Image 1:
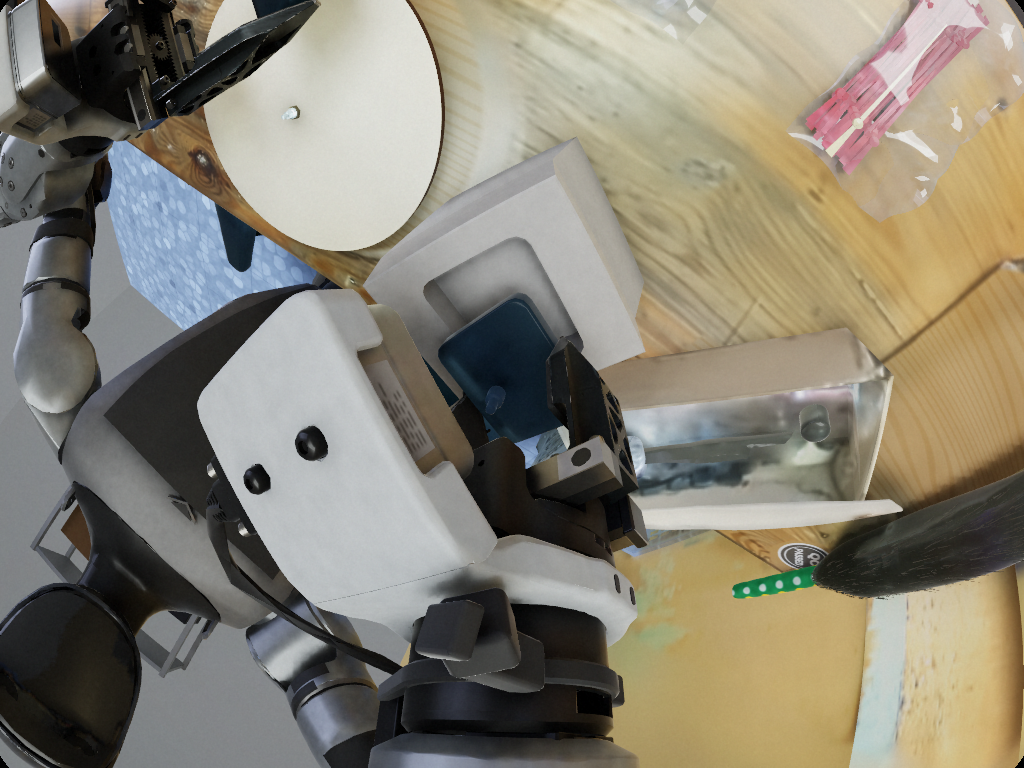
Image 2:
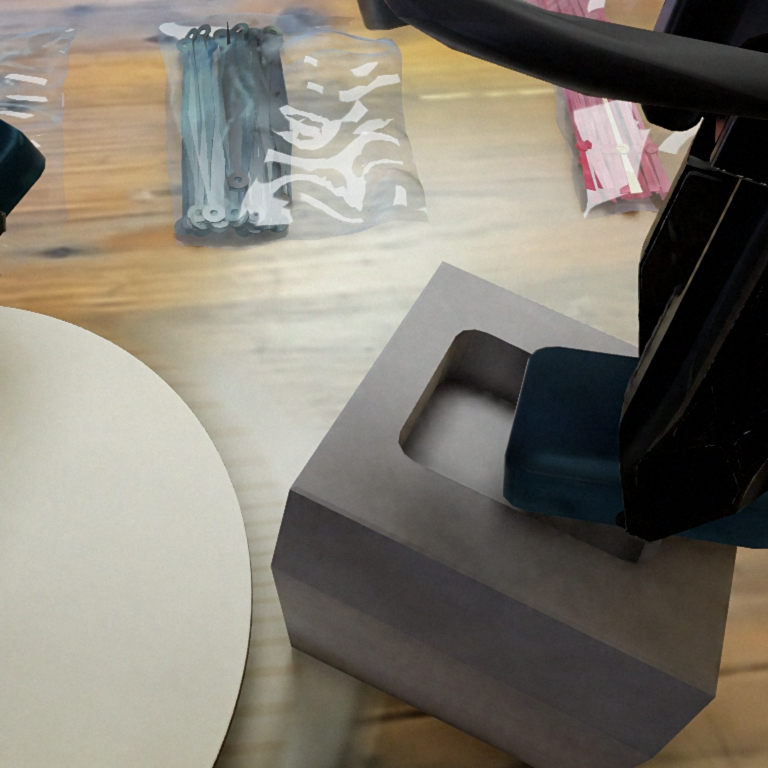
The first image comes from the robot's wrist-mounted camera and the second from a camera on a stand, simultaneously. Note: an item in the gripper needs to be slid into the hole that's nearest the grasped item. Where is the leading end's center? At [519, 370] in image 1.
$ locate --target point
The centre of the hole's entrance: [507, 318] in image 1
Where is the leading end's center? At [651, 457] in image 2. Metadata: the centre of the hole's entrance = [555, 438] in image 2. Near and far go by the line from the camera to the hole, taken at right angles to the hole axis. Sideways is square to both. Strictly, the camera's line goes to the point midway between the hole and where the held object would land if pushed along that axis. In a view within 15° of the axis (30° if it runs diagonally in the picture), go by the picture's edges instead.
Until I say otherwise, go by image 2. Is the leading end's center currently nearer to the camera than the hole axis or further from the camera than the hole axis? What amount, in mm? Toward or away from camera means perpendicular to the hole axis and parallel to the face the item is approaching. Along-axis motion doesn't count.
Nearer, 2.2 mm
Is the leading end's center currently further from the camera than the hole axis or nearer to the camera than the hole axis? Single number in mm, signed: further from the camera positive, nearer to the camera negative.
-2.2
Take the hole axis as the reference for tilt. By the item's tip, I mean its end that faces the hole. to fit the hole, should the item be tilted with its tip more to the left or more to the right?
left
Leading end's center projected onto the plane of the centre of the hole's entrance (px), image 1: [520, 354]
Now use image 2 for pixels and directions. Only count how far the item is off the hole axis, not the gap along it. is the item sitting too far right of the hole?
yes
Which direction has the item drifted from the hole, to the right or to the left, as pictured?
It has drifted to the right.
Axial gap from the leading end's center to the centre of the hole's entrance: 11.5 mm
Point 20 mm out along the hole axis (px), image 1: [505, 346]
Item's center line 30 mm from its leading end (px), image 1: [508, 403]
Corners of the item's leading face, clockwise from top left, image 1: [438, 343], [522, 286], [598, 397], [515, 441]
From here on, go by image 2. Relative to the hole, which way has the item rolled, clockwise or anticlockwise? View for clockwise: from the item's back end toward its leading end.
Anticlockwise
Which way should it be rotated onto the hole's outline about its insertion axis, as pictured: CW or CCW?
CW
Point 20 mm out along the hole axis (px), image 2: [587, 379]
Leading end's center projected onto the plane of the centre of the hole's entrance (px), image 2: [630, 489]
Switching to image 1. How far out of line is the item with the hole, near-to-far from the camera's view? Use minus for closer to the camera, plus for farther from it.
+19.1 mm
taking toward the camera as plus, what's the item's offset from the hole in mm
-19.1 mm
